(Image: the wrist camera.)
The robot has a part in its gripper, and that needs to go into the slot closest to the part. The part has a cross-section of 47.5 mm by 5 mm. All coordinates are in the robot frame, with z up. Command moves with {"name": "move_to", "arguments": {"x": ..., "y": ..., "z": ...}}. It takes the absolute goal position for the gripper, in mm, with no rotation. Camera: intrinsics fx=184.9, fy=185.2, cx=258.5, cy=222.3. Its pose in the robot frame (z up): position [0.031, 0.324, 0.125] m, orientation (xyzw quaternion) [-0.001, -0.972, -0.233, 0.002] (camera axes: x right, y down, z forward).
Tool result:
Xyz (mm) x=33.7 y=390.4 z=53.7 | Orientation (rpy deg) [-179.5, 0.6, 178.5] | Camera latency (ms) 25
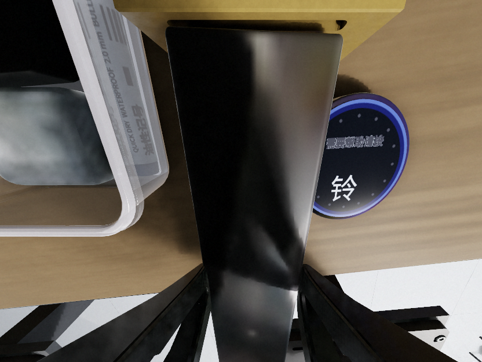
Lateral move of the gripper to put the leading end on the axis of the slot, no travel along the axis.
{"name": "move_to", "arguments": {"x": 33.3, "y": 390.4, "z": 50.6}}

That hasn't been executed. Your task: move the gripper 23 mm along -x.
{"name": "move_to", "arguments": {"x": 10.7, "y": 390.4, "z": 53.7}}
